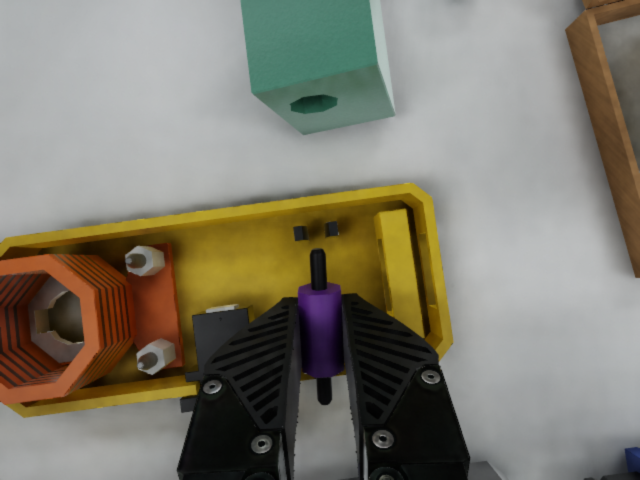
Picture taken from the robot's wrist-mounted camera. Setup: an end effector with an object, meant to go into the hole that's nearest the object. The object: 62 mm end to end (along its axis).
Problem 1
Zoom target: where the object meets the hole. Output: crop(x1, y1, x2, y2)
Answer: crop(140, 50, 530, 440)
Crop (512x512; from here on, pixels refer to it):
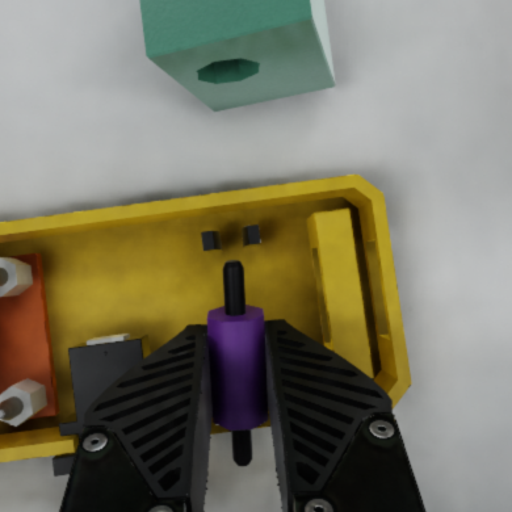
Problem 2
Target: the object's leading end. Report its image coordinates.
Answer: (232, 261)
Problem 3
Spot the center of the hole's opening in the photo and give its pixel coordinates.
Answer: (228, 71)
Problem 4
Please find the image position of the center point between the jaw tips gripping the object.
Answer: (238, 362)
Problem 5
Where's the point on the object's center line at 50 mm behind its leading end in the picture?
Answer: (241, 426)
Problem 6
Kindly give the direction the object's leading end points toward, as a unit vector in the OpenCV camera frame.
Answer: [-0.05, -0.98, -0.19]
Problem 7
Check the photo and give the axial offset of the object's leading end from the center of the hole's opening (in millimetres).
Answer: 54 mm
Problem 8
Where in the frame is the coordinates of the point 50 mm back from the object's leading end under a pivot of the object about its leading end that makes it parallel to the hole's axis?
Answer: (255, 441)
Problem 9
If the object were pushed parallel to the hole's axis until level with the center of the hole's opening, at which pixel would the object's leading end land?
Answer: (209, 73)
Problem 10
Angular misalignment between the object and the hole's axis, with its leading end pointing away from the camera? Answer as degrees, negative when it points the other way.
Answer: -14
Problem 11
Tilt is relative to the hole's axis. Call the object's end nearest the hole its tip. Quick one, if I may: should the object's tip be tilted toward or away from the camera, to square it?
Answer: Away
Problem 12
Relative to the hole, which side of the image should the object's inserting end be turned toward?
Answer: Left
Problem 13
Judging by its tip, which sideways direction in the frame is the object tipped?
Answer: Right
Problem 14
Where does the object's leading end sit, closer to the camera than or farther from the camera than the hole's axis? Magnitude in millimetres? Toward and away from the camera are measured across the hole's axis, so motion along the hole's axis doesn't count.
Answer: 0 mm
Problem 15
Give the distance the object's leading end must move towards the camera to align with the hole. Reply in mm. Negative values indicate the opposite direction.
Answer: 0
